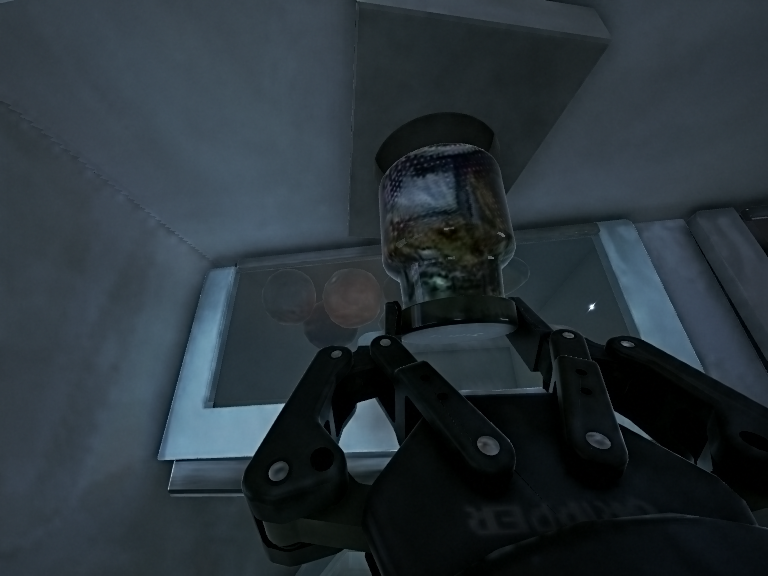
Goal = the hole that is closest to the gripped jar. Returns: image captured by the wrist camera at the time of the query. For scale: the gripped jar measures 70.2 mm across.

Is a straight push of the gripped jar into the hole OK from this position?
Not yet. Swing the gripped jar's rear end 7° to the near side, pivoting on its leading end. Shift the gripped jar 5 mm to the near side. Then slide it straight in.
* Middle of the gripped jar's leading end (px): (437,184)
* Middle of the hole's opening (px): (435,170)
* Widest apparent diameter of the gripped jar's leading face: 117 px
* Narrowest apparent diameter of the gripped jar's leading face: 71 px
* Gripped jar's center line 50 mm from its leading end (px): (447,261)
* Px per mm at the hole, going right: 1.7
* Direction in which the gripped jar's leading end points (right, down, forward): [-0.05, -0.95, 0.32]
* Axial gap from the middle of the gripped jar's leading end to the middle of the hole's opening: 6 mm
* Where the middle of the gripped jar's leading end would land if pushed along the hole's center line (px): (436,177)
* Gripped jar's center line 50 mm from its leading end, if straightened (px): (446,256)
